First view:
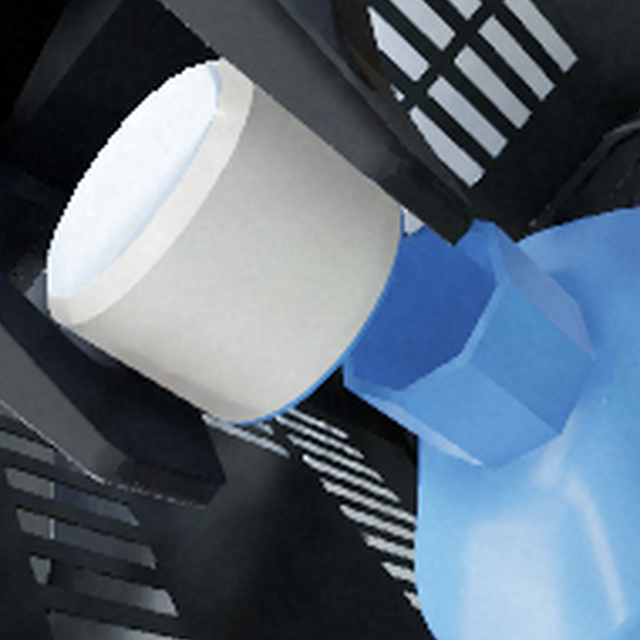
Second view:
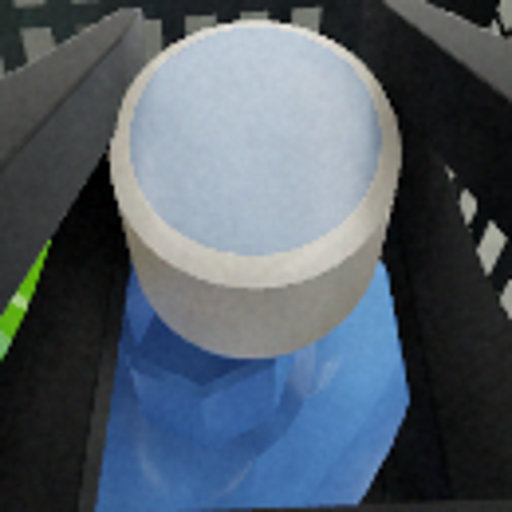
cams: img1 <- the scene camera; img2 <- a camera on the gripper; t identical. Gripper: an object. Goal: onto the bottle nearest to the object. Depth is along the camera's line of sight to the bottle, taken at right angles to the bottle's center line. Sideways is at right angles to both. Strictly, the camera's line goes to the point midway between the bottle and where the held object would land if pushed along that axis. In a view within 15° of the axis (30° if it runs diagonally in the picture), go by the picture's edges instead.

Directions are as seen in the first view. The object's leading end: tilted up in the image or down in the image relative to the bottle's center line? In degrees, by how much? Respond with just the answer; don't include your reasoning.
0°
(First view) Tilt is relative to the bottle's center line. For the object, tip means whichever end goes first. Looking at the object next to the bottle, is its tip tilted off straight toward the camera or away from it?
Its tip is tilted off toward the camera.
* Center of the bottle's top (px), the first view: (418, 305)
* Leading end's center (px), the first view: (295, 294)
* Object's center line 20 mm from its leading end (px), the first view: (141, 184)
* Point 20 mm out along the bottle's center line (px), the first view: (290, 206)
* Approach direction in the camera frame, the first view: [0.66, 0.40, 0.63]
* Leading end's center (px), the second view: (256, 223)
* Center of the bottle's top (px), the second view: (205, 292)
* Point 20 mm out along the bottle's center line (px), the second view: (197, 212)
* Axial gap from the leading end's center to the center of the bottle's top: 13.9 mm
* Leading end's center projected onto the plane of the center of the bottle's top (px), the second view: (257, 277)
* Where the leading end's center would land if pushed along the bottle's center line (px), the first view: (384, 357)
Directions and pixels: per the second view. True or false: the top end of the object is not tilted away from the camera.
True
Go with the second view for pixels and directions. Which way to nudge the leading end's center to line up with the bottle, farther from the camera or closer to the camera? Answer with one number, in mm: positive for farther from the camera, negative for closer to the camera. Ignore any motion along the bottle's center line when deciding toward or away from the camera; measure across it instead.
-1.3
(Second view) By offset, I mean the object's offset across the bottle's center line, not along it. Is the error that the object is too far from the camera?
Yes
